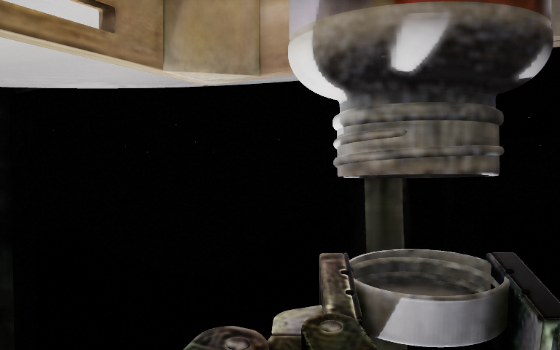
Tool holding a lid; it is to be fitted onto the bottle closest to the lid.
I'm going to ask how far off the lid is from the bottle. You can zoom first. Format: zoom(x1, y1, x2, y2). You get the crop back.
zoom(230, 20, 560, 350)
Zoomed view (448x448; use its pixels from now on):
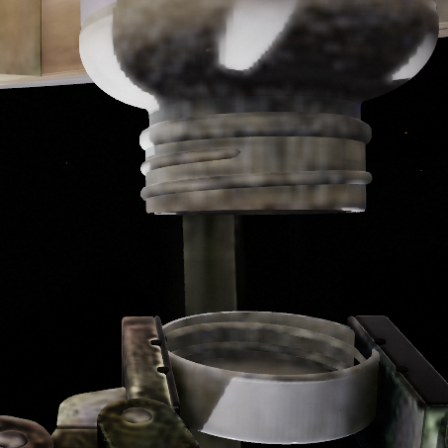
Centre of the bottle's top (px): [253, 212]
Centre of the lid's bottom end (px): [263, 339]
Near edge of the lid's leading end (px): [263, 376]
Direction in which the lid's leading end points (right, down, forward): [-0.01, -0.99, -0.15]
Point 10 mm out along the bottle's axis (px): [254, 274]
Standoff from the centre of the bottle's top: 22.7 mm
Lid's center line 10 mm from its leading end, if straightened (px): [264, 395]
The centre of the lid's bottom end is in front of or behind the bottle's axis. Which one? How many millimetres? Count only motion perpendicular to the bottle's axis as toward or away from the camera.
Can't tell exactly from this view: somewhere between 11.0 mm behind and 38.0 mm behind. A closer look or another angle would help.
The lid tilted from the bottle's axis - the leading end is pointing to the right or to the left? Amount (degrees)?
Right, 2°
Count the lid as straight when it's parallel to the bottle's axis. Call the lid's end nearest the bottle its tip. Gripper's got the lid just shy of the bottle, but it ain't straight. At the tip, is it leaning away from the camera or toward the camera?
Toward
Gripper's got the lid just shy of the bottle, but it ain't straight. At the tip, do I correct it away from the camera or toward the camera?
Away
